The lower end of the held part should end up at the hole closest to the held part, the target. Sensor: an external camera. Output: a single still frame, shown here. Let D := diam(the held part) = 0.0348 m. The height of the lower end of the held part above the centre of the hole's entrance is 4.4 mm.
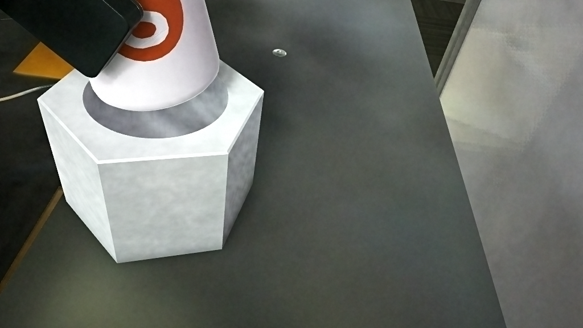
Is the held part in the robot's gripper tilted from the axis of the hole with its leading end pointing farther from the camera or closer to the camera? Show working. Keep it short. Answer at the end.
If it were straight, the held part would be seen about 57° from end-on
It's seen about 60° from end-on
Its top leans 60 - 57 = 3° farther from the camera, so its leading end points closer to the camera
Final answer: Closer
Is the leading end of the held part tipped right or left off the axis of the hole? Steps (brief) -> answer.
Leading end at (159, 78)
10 mm back along its center line: (149, 46)
If it were straight, that would be at (157, 46)
The difference has a component of 7.8 px left
At about 3.92 px/mm, that's 7.8 / 3.92 = 2.0 mm
Its top leans asin(2.0 / 10) = 12° that way, so its leading end points right
Final answer: Right
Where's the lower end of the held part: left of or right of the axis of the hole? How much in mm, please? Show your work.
Leading end at (159, 78), hole at (158, 93)
Gap along the axis ≈ 4.4 mm
Pushed straight in, it lands at (160, 91)
Its miss has a component of 2.3 px right
Scale that way ≈ 3.63 px/mm
Offset = 2.3 / 3.63 = 0.6 mm
Final answer: 0.6 mm right
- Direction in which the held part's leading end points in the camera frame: [0.06, 0.73, 0.68]
